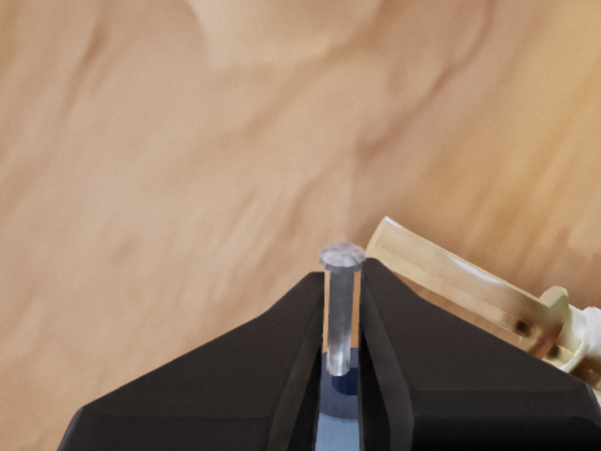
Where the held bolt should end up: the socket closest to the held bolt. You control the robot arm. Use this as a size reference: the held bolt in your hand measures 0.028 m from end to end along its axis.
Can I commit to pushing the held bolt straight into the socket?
No. Tilt the held bolt's tail end 2.4 degrees to the far side, pivoting on its leading end. Move the held bolt 3.1 mm right and 4.7 mm to the far side. Then slide it straight in.
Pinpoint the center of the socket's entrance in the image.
(352, 381)
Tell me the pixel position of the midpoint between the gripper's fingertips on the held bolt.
(342, 294)
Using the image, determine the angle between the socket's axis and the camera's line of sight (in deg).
50.7 degrees
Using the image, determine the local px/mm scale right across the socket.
4.9
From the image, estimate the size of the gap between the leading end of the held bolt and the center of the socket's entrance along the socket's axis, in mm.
7.0 mm
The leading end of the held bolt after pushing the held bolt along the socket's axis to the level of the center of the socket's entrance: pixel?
(336, 396)
